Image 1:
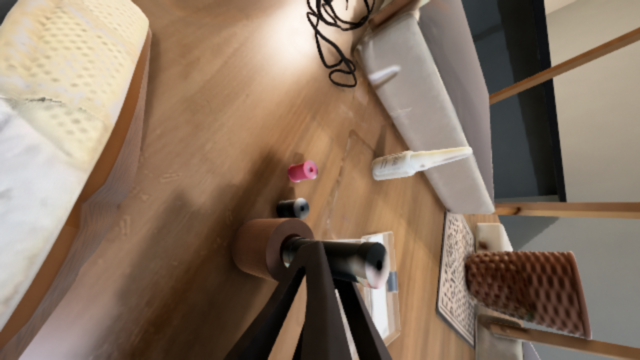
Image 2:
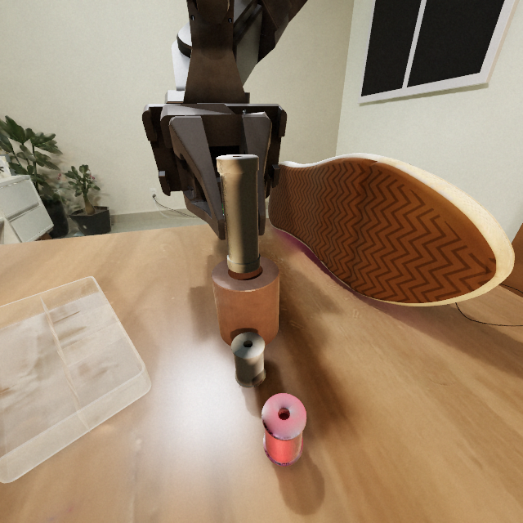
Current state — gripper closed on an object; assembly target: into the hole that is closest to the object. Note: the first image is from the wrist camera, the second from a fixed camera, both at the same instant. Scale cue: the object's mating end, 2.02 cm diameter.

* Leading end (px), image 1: (295, 253)
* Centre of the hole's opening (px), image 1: (293, 250)
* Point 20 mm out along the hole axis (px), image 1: (313, 253)
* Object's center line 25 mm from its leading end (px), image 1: (322, 257)
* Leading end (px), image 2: (244, 265)
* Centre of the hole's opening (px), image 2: (245, 270)
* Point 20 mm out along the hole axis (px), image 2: (243, 241)
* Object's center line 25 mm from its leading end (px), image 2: (241, 227)
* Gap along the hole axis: 2.8 mm
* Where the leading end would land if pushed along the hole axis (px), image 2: (244, 269)
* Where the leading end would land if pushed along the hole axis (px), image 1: (292, 252)
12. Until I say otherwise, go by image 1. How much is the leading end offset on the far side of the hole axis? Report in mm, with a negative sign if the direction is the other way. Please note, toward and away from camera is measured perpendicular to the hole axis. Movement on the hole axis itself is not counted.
-0.3
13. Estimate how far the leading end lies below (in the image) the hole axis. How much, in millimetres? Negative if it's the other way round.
1.7
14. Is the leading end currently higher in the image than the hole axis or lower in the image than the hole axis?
Lower
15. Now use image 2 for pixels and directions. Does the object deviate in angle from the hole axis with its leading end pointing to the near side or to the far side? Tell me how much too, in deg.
0°
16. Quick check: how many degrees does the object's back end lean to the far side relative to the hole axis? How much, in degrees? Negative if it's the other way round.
0
